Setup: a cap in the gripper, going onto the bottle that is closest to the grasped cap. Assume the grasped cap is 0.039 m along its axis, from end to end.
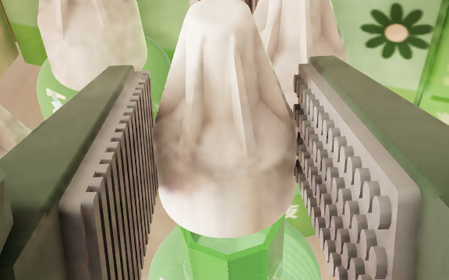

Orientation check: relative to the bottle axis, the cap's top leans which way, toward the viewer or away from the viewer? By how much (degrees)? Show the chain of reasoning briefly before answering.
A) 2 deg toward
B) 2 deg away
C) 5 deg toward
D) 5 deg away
If it were straight, the cap would be seen about 38° from end-on
It's seen about 43° from end-on
Its top leans 43 - 38 = 5° away from the viewer, so its lower end points toward the viewer
Answer: D
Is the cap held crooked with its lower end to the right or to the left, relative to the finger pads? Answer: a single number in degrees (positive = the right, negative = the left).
1
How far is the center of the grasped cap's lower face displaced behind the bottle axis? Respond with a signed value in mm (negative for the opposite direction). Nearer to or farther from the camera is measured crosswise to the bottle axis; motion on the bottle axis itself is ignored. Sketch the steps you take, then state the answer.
Lower end at (227, 185), bottle at (229, 214)
Gap along the axis ≈ 2.4 mm
Pushed straight on, it lands at (227, 193)
Its miss has a component of 21.6 px away from the viewer
Scale that way ≈ 4.02 px/mm
Offset = 21.6 / 4.02 = 5.4 mm
Answer: 5.4
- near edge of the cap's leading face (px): (230, 239)
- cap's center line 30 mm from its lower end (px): (220, 60)
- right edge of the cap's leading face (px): (295, 181)
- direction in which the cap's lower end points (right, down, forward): [0.06, 0.61, 0.79]
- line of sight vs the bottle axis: 36 deg
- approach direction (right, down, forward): [0.07, 0.54, 0.84]
